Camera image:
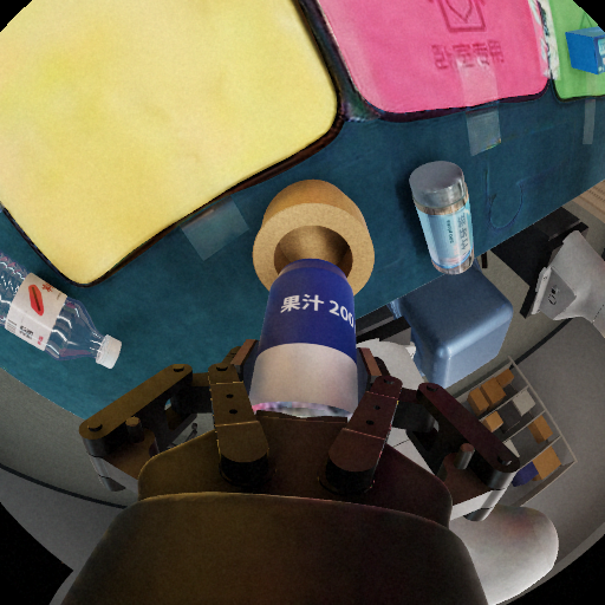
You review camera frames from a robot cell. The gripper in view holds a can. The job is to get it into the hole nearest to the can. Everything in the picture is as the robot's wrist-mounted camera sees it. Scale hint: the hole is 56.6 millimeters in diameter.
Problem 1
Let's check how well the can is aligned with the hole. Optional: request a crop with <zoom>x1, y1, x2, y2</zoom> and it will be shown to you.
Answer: <zoom>190, 180, 460, 450</zoom>
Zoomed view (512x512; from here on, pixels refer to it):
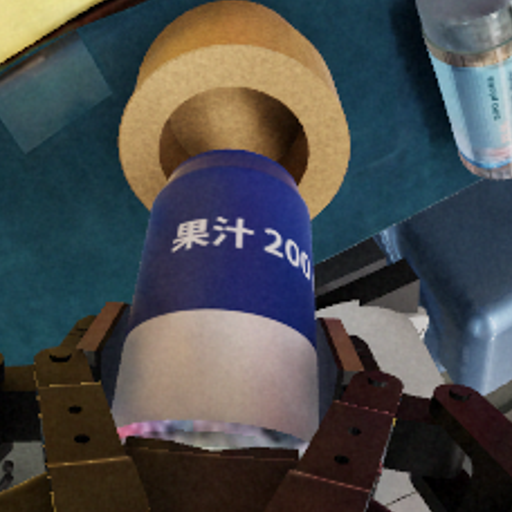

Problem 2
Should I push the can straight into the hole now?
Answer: No. Swing the can's rear end 9 degrees to the near side, pivoting on its leading end. Move the can 11.0 mm to the near side. Then slide it straight in.
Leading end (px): [232, 200]
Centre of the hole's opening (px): [233, 155]
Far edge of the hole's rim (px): [230, 215]
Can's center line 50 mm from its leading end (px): [223, 316]
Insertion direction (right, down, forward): [0.06, -0.63, 0.77]
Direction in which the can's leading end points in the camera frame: [0.08, -0.75, 0.66]
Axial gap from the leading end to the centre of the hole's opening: 13.7 mm
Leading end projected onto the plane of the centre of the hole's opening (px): [233, 179]
